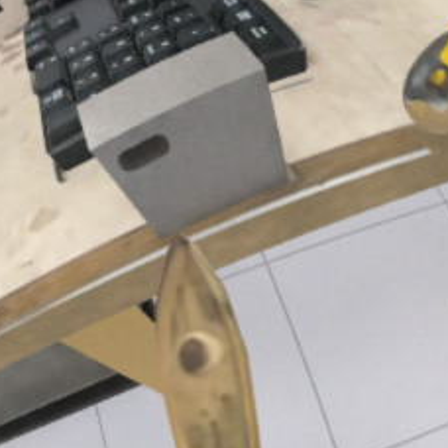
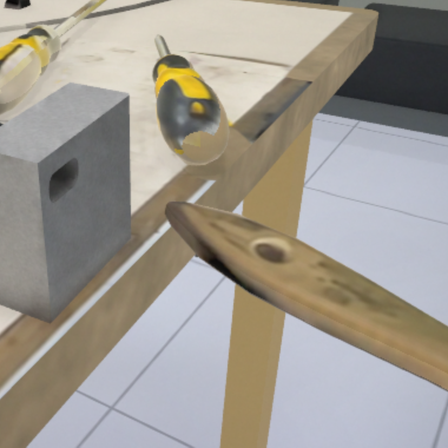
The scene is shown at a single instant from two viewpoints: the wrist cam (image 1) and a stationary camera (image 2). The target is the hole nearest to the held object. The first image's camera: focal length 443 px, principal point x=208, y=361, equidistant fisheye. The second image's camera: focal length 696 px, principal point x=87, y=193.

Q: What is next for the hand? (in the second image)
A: Swing the held object's back end 11.2 degrees up in the image and 6.1 degrees farther from the camera, pivoting on its leading end. Then push it straight in.
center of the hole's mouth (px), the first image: x=144, y=153
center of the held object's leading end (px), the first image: x=179, y=236
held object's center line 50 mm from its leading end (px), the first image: x=214, y=424
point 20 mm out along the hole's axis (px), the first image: x=162, y=197
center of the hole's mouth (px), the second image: x=64, y=180
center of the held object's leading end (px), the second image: x=167, y=207
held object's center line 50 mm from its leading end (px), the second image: x=331, y=292
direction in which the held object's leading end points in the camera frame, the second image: [-0.74, -0.40, 0.54]
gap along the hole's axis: 34.7 mm
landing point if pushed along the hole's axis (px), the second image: x=64, y=180
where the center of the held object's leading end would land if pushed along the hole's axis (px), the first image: x=145, y=154
